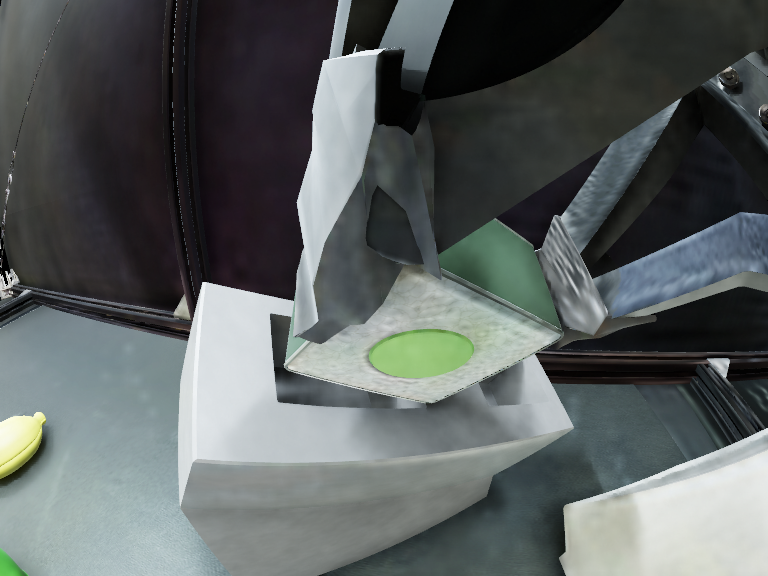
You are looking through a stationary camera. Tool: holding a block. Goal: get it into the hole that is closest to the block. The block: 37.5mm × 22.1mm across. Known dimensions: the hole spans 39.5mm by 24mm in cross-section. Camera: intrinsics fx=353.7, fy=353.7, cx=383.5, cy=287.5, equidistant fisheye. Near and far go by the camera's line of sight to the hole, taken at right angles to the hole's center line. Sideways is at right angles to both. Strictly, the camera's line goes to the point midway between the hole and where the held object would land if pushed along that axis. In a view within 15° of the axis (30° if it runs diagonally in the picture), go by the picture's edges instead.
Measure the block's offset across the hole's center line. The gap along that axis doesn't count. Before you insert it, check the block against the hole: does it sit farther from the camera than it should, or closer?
Closer

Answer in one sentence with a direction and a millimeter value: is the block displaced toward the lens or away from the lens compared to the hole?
It is displaced 0.8 mm toward the lens.

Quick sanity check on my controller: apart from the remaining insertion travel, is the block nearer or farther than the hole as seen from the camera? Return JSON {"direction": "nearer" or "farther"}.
{"direction": "nearer"}

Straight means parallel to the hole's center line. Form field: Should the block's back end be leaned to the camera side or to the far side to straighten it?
The back end should be leaned 8° to the far side.

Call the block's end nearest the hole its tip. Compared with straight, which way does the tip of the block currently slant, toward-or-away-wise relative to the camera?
Away from the camera

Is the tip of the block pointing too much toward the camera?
No

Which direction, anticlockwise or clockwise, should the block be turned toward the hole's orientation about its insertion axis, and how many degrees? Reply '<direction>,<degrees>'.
anticlockwise,9

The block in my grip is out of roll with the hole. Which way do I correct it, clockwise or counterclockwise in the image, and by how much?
Counterclockwise, by 9°.

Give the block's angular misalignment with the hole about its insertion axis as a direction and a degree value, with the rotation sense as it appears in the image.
clockwise 9 deg

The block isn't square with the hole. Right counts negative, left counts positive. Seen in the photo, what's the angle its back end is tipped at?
-9°

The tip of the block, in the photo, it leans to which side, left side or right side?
left

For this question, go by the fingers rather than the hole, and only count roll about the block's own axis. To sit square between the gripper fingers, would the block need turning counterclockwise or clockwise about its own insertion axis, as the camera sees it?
Counterclockwise

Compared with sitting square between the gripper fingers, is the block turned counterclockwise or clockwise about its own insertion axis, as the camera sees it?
Clockwise
